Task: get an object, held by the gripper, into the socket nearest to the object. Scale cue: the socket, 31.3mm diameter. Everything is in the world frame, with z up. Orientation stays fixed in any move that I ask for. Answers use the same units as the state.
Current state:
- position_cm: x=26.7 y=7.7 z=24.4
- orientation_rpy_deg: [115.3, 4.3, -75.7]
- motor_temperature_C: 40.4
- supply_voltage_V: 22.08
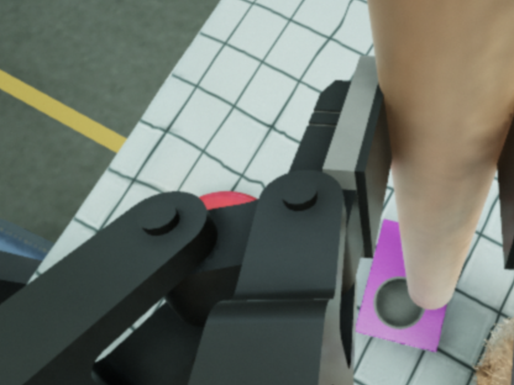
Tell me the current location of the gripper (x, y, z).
x=26.7 y=7.7 z=24.4
